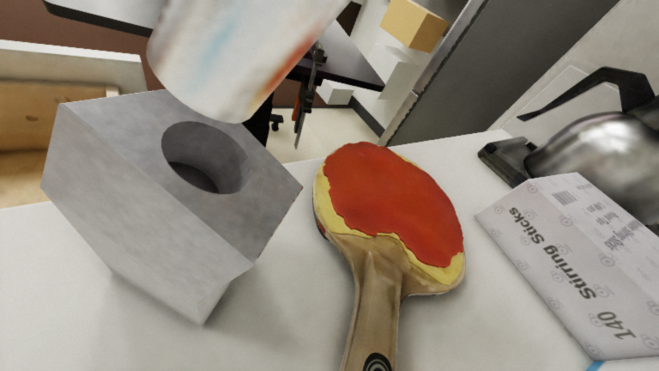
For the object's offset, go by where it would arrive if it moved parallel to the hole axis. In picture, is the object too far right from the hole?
No
